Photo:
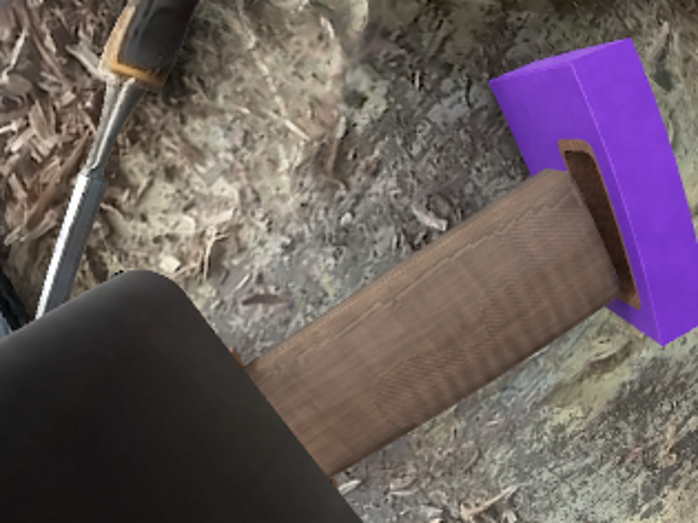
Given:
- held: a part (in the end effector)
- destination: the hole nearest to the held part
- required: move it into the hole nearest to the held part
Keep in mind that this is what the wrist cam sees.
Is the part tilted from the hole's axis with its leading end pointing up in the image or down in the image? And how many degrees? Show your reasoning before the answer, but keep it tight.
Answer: Leading end at (588, 229)
50 mm back along its center line: (467, 309)
If it were straight, that would be at (459, 294)
The difference has a component of 16.8 px down in the image
At about 3.14 px/mm, that's 16.8 / 3.14 = 5.4 mm
Its back end leans asin(5.4 / 50) = 6° that way, so its leading end points up in the image
So: Up, 6°
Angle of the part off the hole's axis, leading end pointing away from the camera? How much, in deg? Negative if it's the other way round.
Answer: 0
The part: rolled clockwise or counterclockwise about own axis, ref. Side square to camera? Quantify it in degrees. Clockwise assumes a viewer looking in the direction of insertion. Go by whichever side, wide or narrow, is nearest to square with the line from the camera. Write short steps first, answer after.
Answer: Across its leading end, its midline runs from (559, 167) to (612, 287)
Square to the camera, that would run from (548, 171) to (626, 290)
So it's rolled about 25° clockwise
So: Clockwise, 25°
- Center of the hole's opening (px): (601, 224)
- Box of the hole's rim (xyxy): [561, 149, 638, 301]
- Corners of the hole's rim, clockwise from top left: (561, 149), (591, 152), (638, 301), (608, 284)
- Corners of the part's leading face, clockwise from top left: (548, 165), (572, 169), (625, 294), (601, 281)
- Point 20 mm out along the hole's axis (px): (552, 249)
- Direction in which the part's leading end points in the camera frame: [0.82, -0.53, -0.22]
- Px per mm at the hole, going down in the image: 3.1
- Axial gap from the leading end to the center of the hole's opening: 4.4 mm
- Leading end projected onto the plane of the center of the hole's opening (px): (599, 224)
